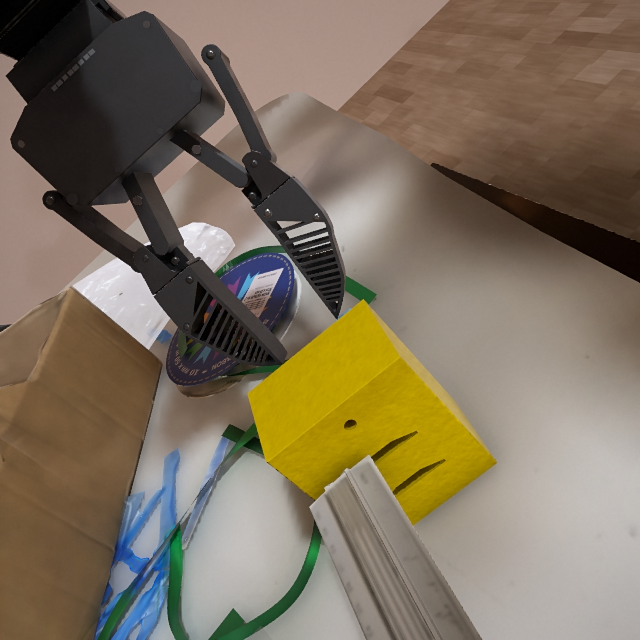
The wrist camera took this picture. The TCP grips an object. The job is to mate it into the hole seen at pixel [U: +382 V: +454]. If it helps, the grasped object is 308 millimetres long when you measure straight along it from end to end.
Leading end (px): (337, 480)
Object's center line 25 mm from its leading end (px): (358, 520)
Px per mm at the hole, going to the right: 2.5
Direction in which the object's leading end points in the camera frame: [-0.28, -0.39, 0.88]
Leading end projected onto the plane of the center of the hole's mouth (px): (334, 470)

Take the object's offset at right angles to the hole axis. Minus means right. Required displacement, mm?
-20.3 mm

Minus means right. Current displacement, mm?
20.3 mm

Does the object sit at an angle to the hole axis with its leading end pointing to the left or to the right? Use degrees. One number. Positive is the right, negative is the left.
-4

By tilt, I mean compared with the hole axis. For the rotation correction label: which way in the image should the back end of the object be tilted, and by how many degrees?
Left, 4°

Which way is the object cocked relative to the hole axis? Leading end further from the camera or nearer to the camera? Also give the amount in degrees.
Further, 5°
